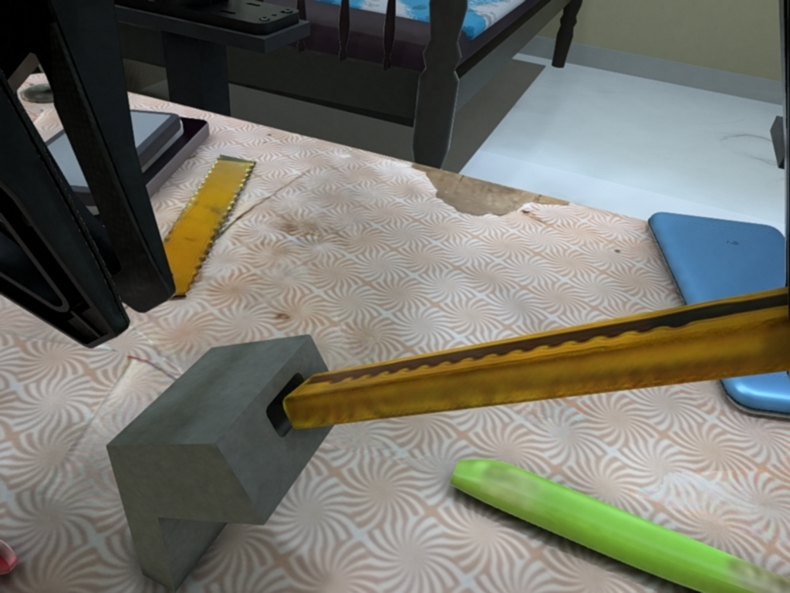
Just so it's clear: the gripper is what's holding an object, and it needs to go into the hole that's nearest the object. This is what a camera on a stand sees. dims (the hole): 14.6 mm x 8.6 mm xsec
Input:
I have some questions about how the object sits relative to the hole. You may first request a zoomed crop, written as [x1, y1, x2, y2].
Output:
[140, 230, 480, 570]
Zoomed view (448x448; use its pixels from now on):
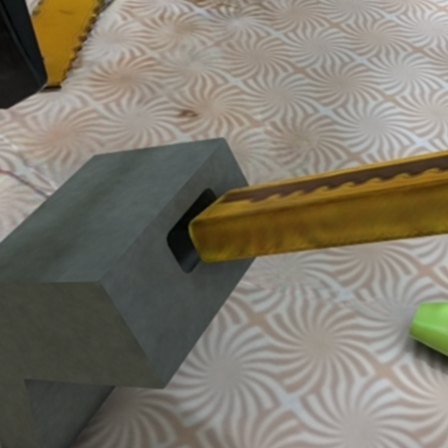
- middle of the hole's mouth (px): [198, 229]
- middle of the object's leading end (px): [215, 225]
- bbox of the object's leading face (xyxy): [181, 187, 247, 266]
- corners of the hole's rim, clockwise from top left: [209, 184], [229, 222], [186, 278], [163, 238]
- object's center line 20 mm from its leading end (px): [304, 212]
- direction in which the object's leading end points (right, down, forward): [-0.79, 0.20, 0.57]
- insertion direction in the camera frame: [-0.84, 0.14, 0.53]
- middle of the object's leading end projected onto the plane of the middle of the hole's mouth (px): [209, 226]
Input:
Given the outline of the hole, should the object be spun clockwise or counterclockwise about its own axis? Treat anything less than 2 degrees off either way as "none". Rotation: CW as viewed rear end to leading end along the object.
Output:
counterclockwise
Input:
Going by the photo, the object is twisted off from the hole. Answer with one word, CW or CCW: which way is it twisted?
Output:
CW
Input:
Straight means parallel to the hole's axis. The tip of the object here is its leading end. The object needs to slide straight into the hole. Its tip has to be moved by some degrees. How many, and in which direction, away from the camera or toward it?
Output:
3.9 degrees, toward the camera.
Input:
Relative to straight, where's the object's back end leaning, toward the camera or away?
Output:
It's leaning toward the camera.
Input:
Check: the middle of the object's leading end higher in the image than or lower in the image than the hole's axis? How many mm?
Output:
0.5 mm higher
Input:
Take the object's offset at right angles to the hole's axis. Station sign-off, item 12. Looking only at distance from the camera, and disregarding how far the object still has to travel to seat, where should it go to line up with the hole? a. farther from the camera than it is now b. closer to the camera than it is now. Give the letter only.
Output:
b
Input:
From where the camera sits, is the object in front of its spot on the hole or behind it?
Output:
behind
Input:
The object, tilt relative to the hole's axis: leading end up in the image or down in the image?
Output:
down
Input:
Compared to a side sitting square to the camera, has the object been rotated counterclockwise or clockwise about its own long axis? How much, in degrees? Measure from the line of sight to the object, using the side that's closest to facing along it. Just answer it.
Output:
23.6 degrees counterclockwise
